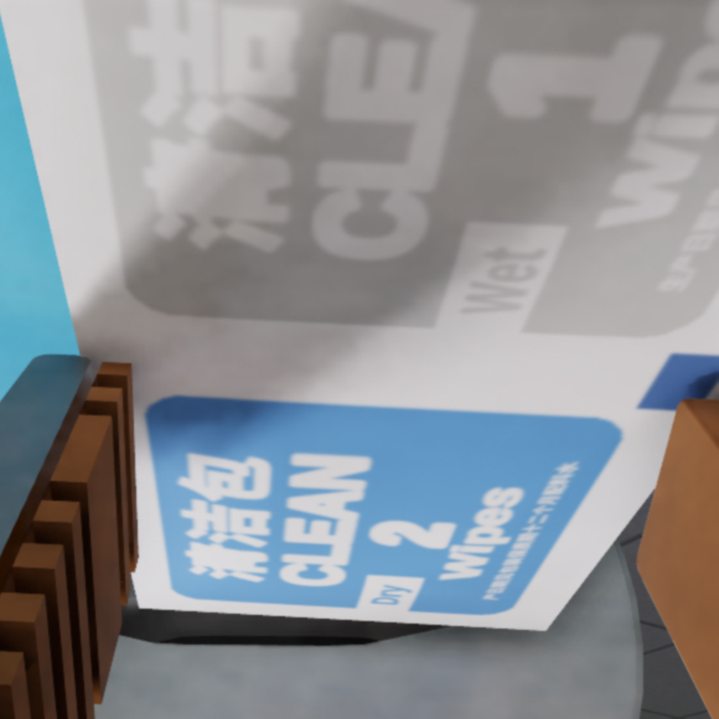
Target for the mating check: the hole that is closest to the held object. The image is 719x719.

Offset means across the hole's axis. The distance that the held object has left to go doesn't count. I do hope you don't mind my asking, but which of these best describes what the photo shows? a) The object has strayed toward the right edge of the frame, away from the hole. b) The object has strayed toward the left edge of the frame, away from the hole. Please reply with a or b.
a
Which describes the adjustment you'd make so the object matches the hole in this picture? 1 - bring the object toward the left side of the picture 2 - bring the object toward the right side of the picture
1
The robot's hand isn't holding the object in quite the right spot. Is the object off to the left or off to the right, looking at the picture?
It's off to the right.
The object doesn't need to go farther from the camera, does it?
Yes, it does.
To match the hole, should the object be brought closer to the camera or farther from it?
Farther
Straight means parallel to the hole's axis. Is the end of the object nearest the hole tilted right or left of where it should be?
left
